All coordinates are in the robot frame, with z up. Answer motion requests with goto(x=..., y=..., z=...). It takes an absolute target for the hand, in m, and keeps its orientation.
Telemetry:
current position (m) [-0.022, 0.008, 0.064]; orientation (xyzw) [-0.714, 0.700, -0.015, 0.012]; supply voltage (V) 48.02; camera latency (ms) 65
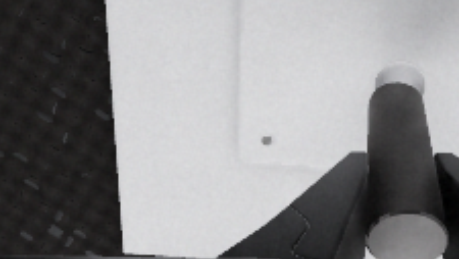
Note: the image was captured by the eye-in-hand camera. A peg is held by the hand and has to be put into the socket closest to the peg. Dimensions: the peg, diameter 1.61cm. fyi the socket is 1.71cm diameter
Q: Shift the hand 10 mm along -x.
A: goto(x=-0.032, y=0.008, z=0.064)
